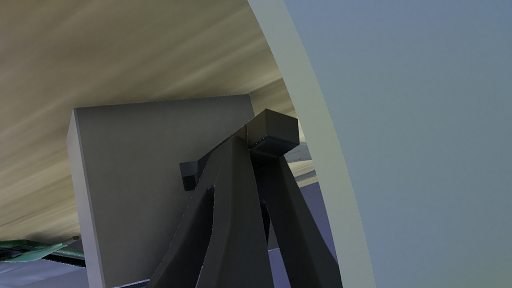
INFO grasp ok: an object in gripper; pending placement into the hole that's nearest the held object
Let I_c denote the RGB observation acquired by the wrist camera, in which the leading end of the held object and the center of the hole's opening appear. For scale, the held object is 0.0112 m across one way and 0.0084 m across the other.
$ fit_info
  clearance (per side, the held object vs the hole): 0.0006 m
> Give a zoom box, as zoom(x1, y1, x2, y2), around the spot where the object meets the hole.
zoom(160, 110, 300, 250)
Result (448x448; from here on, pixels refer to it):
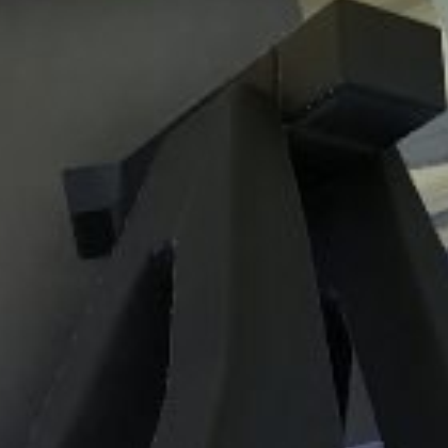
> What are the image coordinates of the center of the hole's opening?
(127, 206)
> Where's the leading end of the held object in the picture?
(166, 209)
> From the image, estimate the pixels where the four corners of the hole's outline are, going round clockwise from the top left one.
(60, 170), (172, 154), (192, 242), (79, 260)
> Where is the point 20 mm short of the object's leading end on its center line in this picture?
(273, 135)
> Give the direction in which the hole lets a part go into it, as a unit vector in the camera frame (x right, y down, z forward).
[-0.40, 0.30, 0.87]
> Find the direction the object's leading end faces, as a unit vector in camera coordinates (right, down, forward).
[-0.56, 0.39, 0.73]
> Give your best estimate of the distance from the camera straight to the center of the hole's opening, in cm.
16.7 cm
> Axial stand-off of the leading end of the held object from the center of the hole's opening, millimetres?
4 mm
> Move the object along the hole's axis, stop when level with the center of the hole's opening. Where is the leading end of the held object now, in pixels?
(153, 219)
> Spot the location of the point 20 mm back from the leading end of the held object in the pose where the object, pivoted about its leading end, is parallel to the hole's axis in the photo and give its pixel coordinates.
(236, 156)
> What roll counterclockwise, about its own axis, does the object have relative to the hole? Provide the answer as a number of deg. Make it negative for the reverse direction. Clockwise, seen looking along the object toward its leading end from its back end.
-16.8
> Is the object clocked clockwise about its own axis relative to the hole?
Yes
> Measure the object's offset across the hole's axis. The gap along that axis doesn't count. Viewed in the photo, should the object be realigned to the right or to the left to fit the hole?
Left
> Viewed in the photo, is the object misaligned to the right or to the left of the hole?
Right
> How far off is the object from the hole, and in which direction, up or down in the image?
1 mm down
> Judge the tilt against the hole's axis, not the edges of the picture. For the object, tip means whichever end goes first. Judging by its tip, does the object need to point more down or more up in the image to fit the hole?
up
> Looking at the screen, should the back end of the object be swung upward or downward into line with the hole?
downward
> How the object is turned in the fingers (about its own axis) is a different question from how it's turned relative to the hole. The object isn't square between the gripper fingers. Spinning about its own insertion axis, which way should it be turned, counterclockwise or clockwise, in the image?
clockwise
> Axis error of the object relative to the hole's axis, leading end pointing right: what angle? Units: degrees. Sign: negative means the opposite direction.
-11.1
